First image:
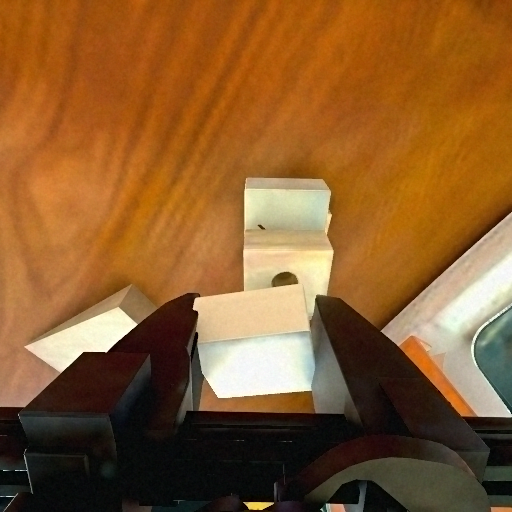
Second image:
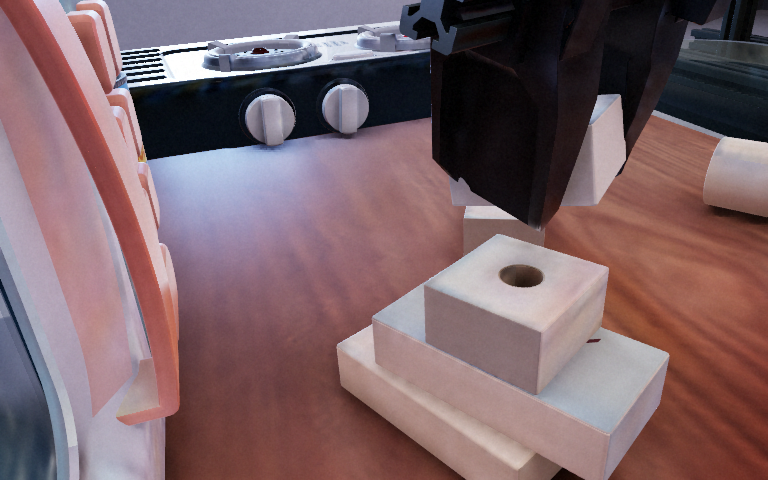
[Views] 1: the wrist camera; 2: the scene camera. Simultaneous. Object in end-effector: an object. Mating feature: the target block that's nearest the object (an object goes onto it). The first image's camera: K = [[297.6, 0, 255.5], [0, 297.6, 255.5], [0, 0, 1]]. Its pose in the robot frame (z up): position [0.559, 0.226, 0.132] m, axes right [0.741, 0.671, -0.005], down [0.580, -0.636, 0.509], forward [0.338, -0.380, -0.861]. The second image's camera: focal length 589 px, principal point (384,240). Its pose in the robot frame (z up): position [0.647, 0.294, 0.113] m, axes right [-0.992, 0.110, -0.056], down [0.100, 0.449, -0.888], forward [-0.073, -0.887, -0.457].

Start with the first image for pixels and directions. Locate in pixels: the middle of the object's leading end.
(258,322)

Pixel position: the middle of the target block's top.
(286,285)

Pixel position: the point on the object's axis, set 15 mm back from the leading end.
(257,368)

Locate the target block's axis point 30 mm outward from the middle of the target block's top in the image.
(295,351)

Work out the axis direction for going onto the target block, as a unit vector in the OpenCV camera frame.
[0.01, -0.51, 0.86]

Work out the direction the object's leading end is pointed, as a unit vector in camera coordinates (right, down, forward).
[0.01, -0.65, 0.76]

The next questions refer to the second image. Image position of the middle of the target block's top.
(517,275)

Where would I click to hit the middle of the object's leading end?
(542,182)

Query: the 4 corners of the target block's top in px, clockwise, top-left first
(421,283), (497,232), (611,266), (542,332)

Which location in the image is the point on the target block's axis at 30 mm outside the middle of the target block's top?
(524,143)

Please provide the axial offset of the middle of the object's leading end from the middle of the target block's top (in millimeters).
18.2 mm

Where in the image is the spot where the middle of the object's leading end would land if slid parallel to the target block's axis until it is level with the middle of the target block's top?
(536,256)

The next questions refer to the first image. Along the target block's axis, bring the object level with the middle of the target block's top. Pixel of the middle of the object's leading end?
(258,286)

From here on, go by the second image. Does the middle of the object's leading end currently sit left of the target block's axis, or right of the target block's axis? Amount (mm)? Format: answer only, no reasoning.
right, 4.0 mm

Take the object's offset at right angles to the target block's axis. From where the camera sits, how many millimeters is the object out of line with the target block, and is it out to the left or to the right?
4.0 mm, to the right

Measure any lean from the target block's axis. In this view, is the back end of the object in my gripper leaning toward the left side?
Yes

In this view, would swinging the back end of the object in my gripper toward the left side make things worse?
Yes

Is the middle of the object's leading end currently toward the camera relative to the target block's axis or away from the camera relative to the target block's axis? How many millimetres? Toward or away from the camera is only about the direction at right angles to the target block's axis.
away, 9.2 mm

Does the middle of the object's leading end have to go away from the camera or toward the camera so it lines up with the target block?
toward

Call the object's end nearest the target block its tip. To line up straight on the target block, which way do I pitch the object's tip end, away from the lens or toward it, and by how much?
Away from the lens, 5°

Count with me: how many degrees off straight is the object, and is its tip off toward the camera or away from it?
5 degrees, toward the camera.

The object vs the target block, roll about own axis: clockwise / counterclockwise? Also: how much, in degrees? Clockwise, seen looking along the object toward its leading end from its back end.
counterclockwise, 12°

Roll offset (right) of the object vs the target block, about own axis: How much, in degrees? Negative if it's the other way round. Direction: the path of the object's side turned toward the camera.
12

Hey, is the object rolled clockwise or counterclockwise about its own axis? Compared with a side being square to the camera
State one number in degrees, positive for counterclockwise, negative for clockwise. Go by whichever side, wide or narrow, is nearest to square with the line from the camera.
-18

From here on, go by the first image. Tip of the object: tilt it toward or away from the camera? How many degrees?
Away, 10°
